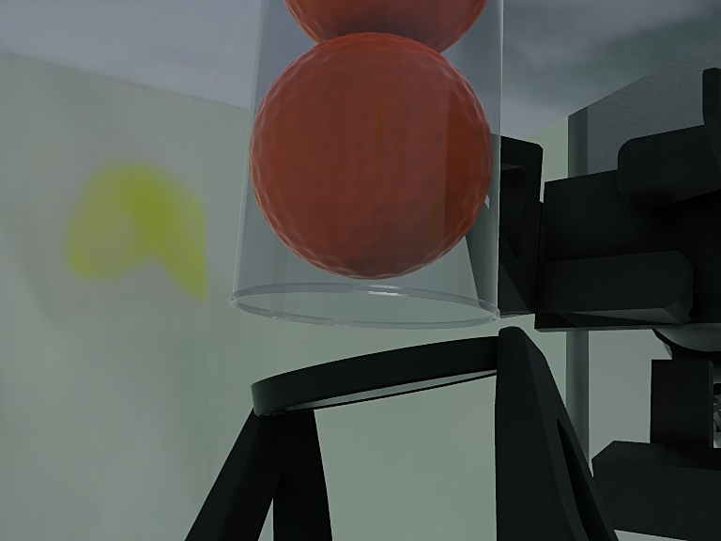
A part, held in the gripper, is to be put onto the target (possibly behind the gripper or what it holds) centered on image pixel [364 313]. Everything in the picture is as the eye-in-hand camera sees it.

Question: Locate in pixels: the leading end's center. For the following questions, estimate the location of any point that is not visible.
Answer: [383, 364]
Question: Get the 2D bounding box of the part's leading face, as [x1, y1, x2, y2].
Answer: [251, 335, 515, 388]
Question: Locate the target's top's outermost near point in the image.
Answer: [362, 292]
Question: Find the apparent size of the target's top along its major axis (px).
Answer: 270
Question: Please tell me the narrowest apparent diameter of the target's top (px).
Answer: 35
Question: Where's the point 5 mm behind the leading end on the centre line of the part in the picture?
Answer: [388, 392]
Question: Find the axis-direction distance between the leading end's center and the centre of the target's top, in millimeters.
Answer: 8.1
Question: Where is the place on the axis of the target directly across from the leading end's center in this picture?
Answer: [361, 361]
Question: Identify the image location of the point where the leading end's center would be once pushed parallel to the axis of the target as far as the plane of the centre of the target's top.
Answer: [385, 318]
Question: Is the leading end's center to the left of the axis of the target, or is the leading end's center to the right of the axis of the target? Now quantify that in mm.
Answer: 3.9 mm right
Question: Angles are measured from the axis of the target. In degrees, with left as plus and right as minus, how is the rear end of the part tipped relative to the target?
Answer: -13°
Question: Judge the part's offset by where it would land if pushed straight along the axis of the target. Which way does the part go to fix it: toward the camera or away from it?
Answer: Toward the camera, 5.2 mm.
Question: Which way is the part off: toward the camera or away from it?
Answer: Away from the camera, 5.2 mm.
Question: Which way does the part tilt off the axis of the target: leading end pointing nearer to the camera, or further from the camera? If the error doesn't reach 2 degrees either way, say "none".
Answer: none
